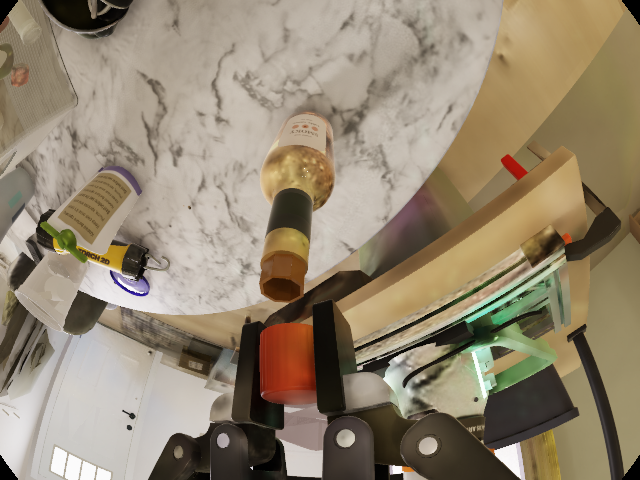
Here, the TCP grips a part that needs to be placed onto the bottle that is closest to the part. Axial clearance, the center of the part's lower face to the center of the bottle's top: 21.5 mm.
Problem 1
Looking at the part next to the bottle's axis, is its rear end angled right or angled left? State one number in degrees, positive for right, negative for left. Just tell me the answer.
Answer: 3.2
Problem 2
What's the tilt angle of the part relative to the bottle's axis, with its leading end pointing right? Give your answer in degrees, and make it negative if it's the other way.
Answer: -3.2
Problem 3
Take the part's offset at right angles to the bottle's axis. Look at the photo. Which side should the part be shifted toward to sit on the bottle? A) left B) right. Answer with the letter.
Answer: A
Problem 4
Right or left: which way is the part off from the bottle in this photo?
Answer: It's off to the right.
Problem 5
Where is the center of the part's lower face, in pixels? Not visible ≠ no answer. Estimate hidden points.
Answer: (293, 338)
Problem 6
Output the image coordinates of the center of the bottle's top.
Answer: (282, 290)
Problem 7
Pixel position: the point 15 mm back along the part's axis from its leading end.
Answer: (293, 379)
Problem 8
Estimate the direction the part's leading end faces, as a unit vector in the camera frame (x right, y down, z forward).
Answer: [-0.05, -0.67, 0.74]
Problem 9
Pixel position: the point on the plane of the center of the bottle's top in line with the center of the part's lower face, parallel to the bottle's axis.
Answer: (297, 289)
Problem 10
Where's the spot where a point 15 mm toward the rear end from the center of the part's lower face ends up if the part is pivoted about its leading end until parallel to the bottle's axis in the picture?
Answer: (291, 379)
